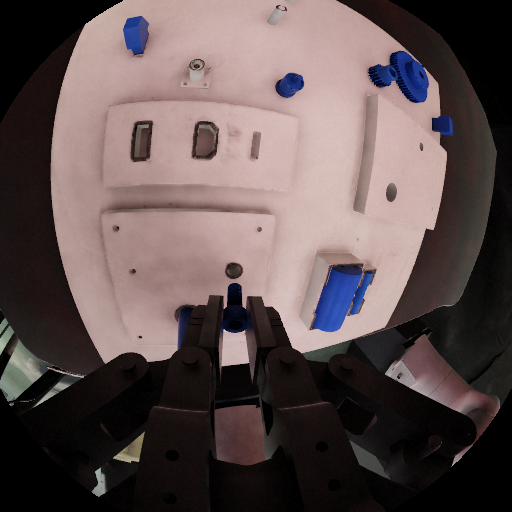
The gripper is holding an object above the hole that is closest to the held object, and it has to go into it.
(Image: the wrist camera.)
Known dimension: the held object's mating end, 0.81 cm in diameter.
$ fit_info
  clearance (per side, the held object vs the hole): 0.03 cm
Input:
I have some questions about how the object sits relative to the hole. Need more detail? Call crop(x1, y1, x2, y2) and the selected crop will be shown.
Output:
crop(180, 250, 280, 350)
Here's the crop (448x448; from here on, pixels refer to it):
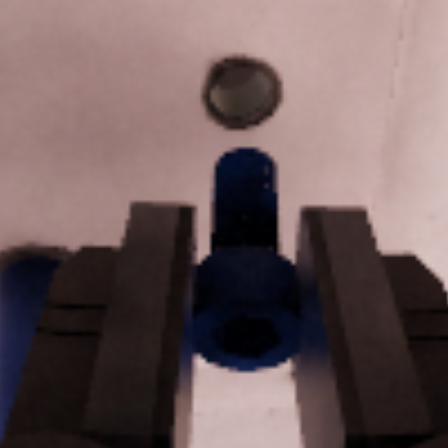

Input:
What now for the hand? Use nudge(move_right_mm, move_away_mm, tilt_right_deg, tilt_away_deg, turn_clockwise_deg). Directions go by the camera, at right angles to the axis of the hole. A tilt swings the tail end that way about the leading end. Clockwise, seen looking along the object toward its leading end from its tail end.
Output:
nudge(2.9, 0.7, 12, -4, 0)

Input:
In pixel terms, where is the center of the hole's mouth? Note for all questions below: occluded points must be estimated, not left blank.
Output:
(240, 93)

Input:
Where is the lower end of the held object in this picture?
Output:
(244, 169)

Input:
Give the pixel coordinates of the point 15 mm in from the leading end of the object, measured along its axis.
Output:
(245, 251)

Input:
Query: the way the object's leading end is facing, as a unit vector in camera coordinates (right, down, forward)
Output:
[-0.09, -0.51, 0.85]

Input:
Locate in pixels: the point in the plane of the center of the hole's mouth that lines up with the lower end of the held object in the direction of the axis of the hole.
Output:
(220, 95)
